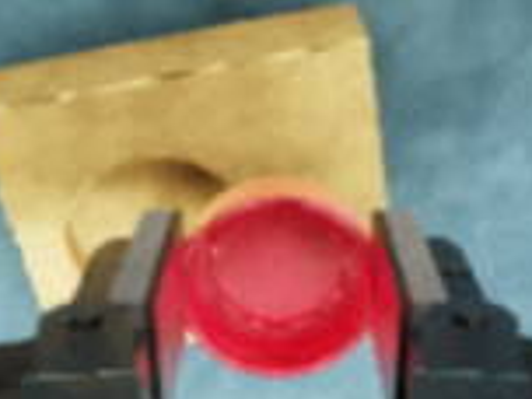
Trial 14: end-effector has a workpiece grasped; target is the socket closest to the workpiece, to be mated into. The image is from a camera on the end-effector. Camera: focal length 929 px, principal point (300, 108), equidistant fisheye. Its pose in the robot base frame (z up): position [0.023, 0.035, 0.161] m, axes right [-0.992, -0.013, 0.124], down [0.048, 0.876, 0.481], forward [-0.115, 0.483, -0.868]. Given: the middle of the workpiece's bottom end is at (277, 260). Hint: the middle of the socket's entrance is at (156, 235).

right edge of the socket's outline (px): (249, 229)
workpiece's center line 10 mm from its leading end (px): (278, 286)
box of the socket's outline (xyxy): [64, 156, 248, 305]
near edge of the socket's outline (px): (147, 156)
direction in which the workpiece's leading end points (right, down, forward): [-0.04, -0.27, 0.96]
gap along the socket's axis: 1.91 cm
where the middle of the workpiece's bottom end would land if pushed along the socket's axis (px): (267, 198)
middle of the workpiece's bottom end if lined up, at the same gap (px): (156, 300)
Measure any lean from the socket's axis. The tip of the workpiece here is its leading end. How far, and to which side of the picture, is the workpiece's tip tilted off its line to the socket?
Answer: 5° to the right
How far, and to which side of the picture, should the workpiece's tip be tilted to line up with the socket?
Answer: 5° to the left
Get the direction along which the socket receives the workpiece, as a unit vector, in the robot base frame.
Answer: [0.00, 0.00, -1.00]
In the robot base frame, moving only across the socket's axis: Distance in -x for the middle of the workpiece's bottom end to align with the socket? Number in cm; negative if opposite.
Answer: -2.15
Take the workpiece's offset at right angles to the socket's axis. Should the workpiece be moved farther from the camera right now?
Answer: Yes
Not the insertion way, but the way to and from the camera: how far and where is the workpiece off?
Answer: 6.9 mm too close to the camera
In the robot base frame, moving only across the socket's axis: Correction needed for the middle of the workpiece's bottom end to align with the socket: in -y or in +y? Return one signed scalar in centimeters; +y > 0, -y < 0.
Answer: 0.73
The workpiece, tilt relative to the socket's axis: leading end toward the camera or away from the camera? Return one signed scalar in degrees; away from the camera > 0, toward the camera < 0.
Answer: 13
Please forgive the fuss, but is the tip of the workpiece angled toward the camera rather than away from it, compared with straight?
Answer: No
